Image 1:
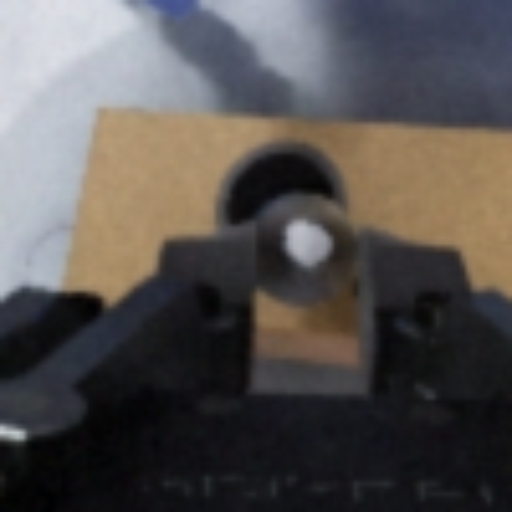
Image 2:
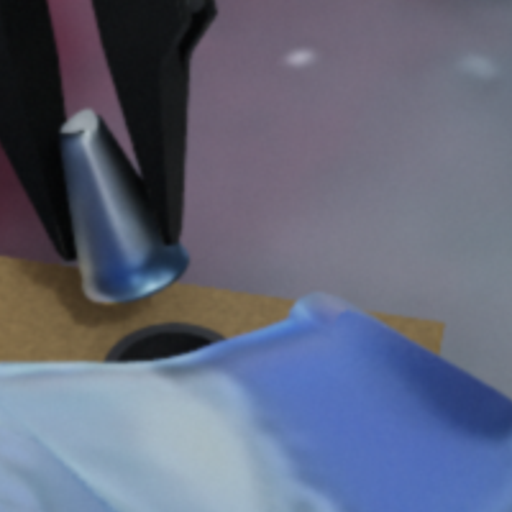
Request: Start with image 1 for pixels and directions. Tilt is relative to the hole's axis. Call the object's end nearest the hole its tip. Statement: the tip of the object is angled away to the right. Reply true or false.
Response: false
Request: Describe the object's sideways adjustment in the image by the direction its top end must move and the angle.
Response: Left, 16.2°
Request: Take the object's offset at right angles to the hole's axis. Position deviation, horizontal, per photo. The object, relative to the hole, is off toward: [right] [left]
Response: Right
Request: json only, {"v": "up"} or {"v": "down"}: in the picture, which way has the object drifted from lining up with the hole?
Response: {"v": "down"}
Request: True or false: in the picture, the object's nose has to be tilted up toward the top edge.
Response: False
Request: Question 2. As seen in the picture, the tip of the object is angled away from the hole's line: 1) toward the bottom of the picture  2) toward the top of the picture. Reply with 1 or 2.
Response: 2
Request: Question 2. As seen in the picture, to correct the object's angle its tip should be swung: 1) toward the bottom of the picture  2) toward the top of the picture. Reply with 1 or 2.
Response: 1
